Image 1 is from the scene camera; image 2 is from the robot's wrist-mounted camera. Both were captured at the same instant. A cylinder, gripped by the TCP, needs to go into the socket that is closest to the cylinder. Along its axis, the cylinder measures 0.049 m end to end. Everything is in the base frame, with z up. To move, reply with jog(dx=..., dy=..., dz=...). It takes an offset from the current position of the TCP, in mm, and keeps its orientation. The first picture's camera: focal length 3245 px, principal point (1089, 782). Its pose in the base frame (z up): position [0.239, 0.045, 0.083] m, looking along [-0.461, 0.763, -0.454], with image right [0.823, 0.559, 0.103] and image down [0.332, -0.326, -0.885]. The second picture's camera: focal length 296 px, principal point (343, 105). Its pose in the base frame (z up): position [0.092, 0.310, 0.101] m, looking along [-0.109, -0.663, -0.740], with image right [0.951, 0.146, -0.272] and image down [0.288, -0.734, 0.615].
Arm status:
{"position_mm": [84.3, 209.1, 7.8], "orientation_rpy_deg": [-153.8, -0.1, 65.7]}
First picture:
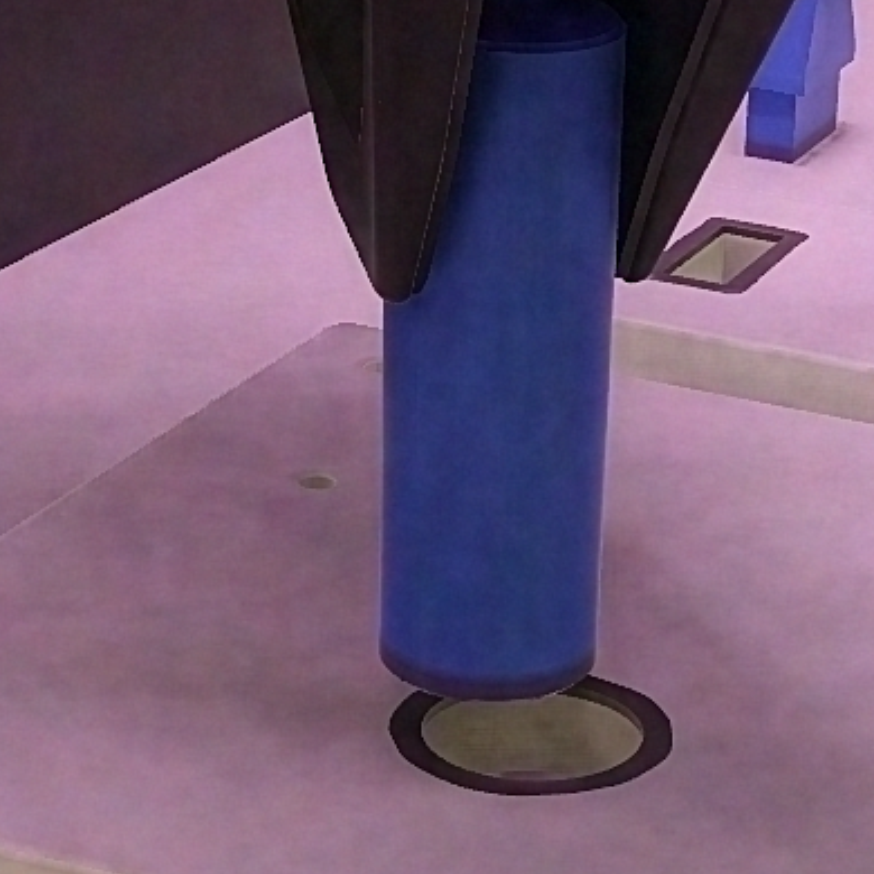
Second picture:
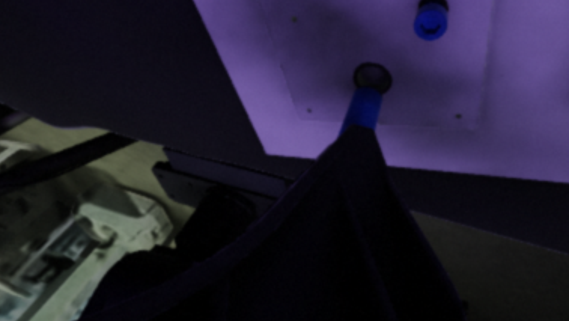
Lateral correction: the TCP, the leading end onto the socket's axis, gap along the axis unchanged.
jog(dx=-0.5, dy=5.8, dz=0.0)
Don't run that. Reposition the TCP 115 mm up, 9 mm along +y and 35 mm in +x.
jog(dx=35.0, dy=9.0, dz=115.0)
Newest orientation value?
[-153.8, -0.1, 65.7]
